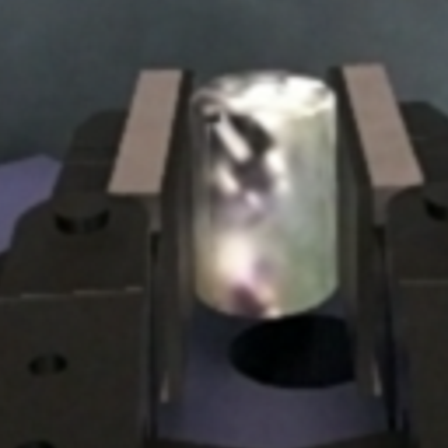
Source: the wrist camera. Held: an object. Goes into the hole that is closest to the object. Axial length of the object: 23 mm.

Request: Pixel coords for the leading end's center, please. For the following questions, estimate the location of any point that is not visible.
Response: (266, 282)

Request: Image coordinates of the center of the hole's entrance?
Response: (306, 349)

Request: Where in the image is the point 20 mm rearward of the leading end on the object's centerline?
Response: (264, 118)

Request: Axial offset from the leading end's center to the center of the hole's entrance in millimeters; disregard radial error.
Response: 8.3 mm

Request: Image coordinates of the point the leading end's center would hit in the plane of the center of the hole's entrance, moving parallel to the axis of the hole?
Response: (267, 350)
